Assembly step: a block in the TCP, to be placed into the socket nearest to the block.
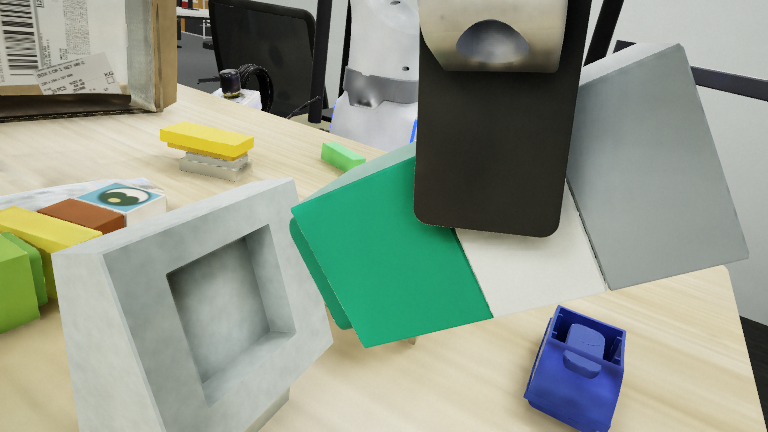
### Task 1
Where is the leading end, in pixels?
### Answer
(339, 254)
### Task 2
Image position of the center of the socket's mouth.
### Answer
(241, 308)
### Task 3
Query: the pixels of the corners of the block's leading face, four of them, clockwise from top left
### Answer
(282, 223), (337, 185), (382, 278), (341, 337)
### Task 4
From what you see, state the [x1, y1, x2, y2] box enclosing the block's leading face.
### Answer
[282, 185, 382, 337]
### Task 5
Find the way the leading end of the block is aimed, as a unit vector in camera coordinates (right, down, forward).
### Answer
[-0.85, 0.31, 0.42]
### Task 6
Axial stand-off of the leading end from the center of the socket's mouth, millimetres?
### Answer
33.1 mm
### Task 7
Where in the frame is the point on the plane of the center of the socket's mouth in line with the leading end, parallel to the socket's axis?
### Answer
(234, 256)
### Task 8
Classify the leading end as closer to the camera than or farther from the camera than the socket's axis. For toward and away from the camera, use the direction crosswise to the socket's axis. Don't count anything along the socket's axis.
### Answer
closer
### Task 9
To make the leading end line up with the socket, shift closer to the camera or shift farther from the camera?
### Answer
farther
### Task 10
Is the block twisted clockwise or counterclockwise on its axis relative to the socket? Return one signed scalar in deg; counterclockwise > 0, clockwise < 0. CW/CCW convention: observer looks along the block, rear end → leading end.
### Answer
3
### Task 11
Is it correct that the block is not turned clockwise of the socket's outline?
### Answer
Yes
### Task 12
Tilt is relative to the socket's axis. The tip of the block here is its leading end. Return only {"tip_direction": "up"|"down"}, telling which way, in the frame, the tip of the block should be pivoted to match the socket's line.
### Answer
{"tip_direction": "up"}
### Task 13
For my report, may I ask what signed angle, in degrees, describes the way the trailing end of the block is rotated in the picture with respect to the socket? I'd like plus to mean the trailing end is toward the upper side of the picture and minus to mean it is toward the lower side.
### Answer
+16°
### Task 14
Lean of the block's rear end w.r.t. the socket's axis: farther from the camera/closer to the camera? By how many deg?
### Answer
0 degrees
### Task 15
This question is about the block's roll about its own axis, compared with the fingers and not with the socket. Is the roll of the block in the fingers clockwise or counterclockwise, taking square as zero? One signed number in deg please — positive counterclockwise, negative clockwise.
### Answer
1
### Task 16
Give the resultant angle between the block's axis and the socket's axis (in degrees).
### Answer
16 degrees
